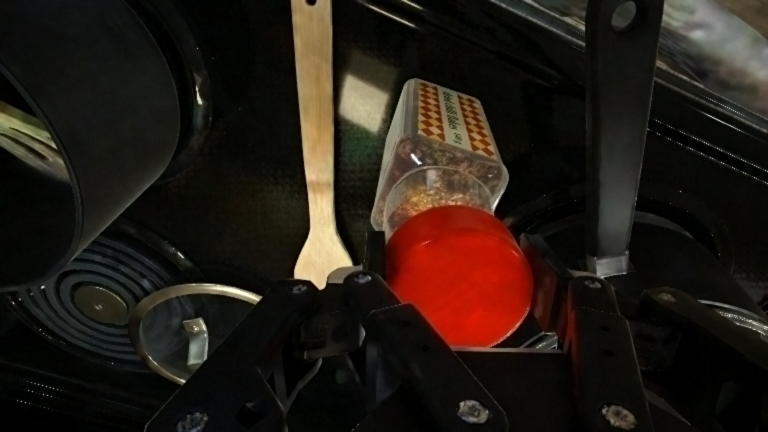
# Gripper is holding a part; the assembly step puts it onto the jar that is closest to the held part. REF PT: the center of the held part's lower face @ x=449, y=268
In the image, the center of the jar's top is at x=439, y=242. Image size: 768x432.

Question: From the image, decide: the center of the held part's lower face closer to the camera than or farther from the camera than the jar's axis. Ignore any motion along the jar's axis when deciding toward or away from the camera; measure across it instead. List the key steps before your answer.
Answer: Leading end at x=449, y=268, jar at x=439, y=242
Gap along the axis ≈ 13.9 mm
Pushed straight on, it lands at x=447, y=247
Its miss has a component of 6.2 px farther from the camera
Scale that way ≈ 1.81 px/mm
Offset = 6.2 / 1.81 = 3.4 mm
Answer: Farther
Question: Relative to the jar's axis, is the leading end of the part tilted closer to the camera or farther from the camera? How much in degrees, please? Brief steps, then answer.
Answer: If it were straight, the part would be seen about 41° from end-on
It's seen about 32° from end-on
Its back end leans 41 - 32 = 9° closer to the camera, so its leading end points farther from the camera
Answer: 9° farther
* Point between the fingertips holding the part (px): x=449, y=250
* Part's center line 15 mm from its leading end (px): x=455, y=288
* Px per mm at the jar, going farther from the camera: 1.8
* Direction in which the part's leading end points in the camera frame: [-0.02, -0.40, 0.92]
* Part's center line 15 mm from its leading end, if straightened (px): x=451, y=294
